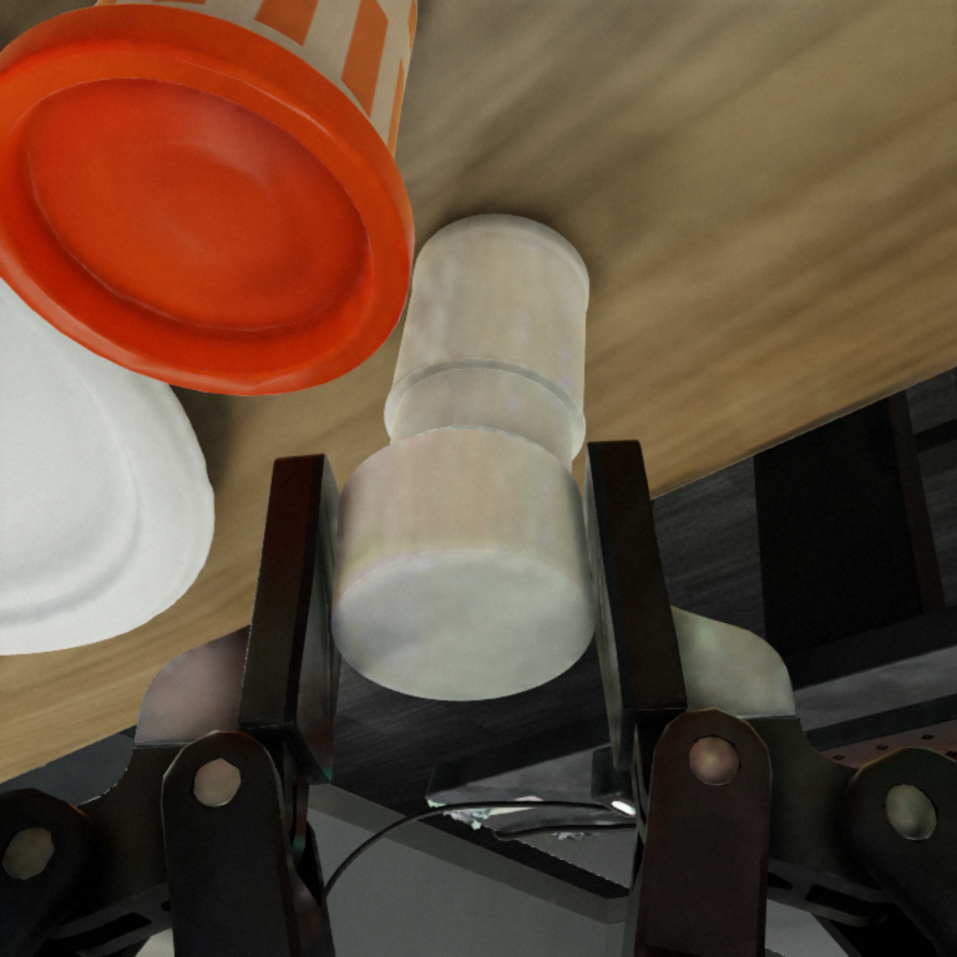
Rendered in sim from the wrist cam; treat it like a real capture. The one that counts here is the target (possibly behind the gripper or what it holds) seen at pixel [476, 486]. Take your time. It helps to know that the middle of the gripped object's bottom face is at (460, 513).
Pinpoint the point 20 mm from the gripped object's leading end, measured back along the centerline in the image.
(463, 639)
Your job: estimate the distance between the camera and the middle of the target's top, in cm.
16.4 cm
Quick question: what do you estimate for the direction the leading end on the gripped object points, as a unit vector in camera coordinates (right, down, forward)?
[-0.03, -0.74, 0.67]
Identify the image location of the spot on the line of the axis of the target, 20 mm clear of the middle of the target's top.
(462, 595)
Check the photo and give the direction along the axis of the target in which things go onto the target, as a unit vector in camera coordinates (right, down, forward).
[0.10, -0.80, 0.59]
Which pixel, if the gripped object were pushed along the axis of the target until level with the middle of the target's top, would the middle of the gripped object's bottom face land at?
(474, 412)
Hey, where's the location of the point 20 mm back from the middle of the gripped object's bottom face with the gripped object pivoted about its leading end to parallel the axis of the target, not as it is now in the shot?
(442, 647)
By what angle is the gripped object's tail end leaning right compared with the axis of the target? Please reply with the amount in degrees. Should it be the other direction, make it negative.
7
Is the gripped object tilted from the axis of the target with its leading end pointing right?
No
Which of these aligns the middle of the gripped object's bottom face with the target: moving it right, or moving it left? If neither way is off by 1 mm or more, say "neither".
Right
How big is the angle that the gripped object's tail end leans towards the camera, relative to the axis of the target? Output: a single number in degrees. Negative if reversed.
6
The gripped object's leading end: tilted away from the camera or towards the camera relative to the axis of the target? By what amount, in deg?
Away, 6 degrees
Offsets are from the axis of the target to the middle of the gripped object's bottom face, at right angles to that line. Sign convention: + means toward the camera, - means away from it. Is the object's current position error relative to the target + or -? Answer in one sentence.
The error is +.
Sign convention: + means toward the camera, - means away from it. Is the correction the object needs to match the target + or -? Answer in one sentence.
The correction is -.
